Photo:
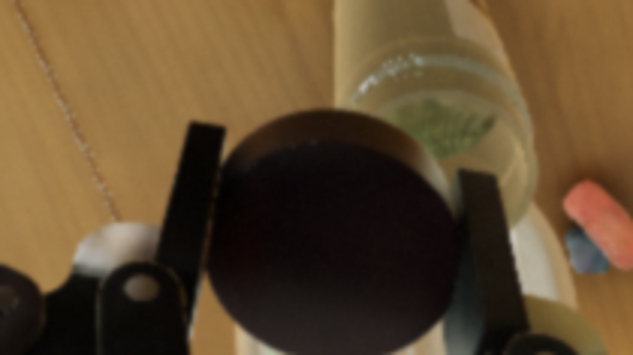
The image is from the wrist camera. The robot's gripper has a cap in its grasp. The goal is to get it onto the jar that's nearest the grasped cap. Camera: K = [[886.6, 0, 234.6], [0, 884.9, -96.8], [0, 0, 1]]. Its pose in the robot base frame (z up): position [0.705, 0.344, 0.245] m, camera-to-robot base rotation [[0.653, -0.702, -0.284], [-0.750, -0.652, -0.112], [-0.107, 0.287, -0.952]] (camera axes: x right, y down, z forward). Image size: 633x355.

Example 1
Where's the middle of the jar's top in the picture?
(438, 175)
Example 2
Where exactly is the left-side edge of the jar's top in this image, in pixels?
(342, 180)
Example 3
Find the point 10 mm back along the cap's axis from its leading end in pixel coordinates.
(330, 252)
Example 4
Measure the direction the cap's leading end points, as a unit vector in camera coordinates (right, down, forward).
[0.10, -0.27, 0.96]
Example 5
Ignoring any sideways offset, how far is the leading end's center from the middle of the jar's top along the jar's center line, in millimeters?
19.0 mm
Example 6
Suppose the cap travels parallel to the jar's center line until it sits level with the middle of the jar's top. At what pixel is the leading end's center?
(331, 158)
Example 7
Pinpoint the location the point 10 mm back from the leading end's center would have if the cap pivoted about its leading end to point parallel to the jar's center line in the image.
(330, 252)
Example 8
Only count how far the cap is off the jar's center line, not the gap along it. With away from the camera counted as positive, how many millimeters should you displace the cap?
5.2 mm
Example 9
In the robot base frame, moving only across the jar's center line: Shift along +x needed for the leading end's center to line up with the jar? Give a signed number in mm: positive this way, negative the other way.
12.3
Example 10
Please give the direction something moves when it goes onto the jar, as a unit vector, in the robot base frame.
[0.00, 0.00, -1.00]
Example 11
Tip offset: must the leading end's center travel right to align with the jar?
Yes
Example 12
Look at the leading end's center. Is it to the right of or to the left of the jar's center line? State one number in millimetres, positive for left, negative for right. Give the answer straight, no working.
21.1
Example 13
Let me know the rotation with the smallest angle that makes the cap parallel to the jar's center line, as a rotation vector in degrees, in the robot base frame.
[0, -1, 0]
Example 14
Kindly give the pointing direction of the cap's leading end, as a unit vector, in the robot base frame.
[-0.01, -0.01, -1.00]
